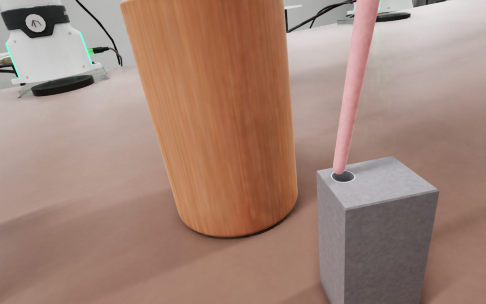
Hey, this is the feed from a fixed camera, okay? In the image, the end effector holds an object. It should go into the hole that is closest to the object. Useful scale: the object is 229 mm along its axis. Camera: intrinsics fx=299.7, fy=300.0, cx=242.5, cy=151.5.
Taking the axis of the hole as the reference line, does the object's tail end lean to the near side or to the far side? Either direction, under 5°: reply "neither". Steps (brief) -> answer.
Leading end at (338, 173)
30 mm back along its center line: (352, 91)
If it were straight, that would be at (338, 90)
The difference has a component of 1.0 px to the near side
At about 0.93 px/mm, that's 1.0 / 0.93 = 1.1 mm
Its tail end leans asin(1.1 / 30) = 2° that way, so its leading end points to the far side
Final answer: neither

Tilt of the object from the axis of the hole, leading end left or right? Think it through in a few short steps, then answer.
Leading end at (338, 173)
30 mm back along its center line: (352, 91)
If it were straight, that would be at (338, 90)
The difference has a component of 14.1 px right
At about 3.44 px/mm, that's 14.1 / 3.44 = 4.1 mm
Its tail end leans asin(4.1 / 30) = 8° that way, so its leading end points left
Final answer: Left

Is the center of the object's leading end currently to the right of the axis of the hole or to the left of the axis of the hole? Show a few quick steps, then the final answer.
Leading end at (338, 173), hole at (342, 176)
Gap along the axis ≈ 0.9 mm
Pushed straight in, it lands at (338, 175)
Its miss has a component of 5.0 px left
Scale that way ≈ 2.97 px/mm
Offset = 5.0 / 2.97 = 1.7 mm
Final answer: Left

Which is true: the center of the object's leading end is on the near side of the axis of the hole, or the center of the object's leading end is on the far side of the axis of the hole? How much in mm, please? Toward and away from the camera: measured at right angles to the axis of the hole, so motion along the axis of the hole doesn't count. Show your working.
Leading end at (338, 173), hole at (342, 176)
Gap along the axis ≈ 0.9 mm
Pushed straight in, it lands at (338, 175)
Its miss has a component of 0.4 px to the far side
Scale that way ≈ 1.48 px/mm
Offset = 0.4 / 1.48 = 0.3 mm
Final answer: Far side, 0.3 mm
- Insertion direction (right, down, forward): [0.14, 0.89, 0.44]
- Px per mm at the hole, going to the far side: 1.5
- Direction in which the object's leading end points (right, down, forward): [0.02, 0.86, 0.51]
